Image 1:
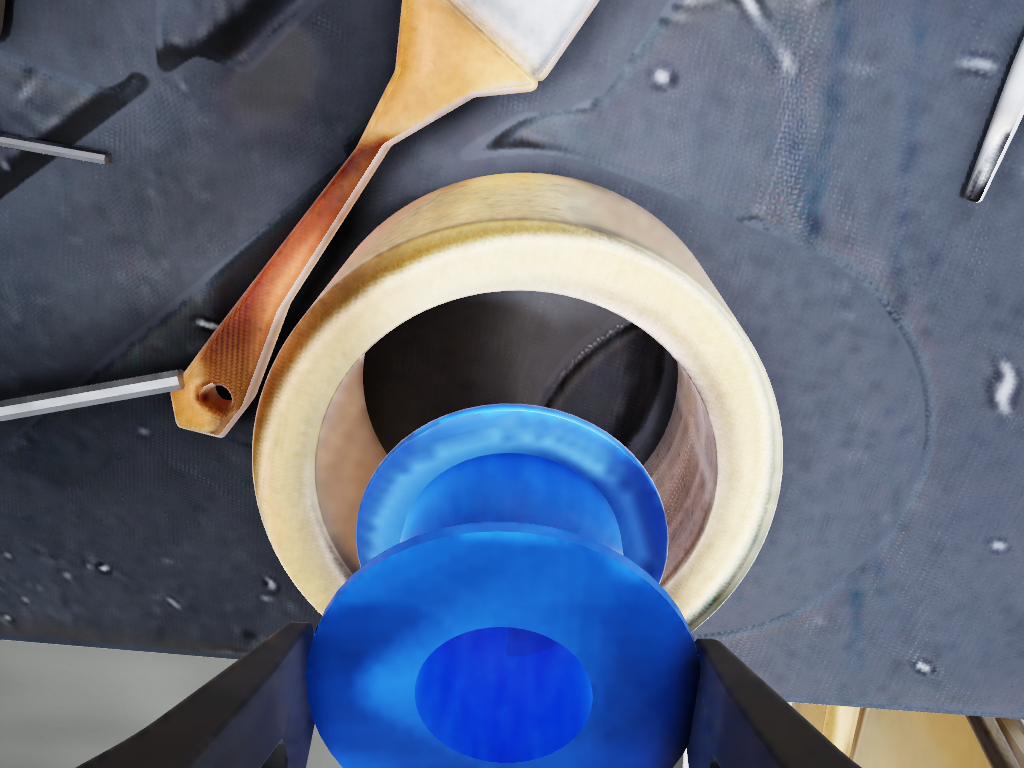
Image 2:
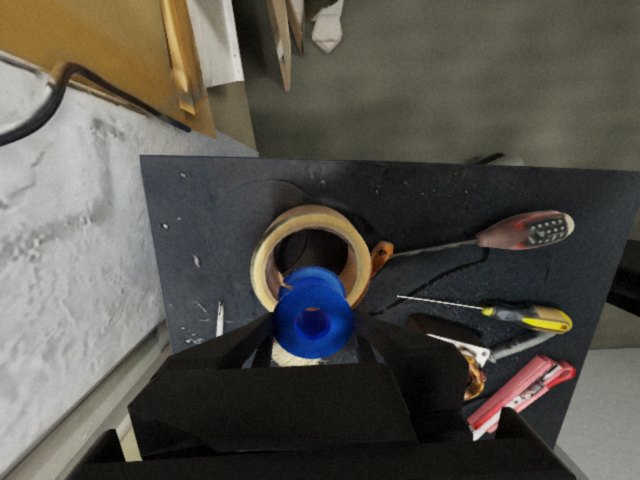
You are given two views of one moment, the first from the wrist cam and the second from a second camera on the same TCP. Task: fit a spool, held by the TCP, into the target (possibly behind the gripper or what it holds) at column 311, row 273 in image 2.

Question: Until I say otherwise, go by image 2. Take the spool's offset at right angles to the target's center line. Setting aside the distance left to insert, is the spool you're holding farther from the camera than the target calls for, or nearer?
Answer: Farther
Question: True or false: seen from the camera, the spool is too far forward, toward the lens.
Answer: False
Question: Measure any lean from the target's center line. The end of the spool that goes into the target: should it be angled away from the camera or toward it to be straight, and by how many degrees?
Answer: Toward the camera, 2°
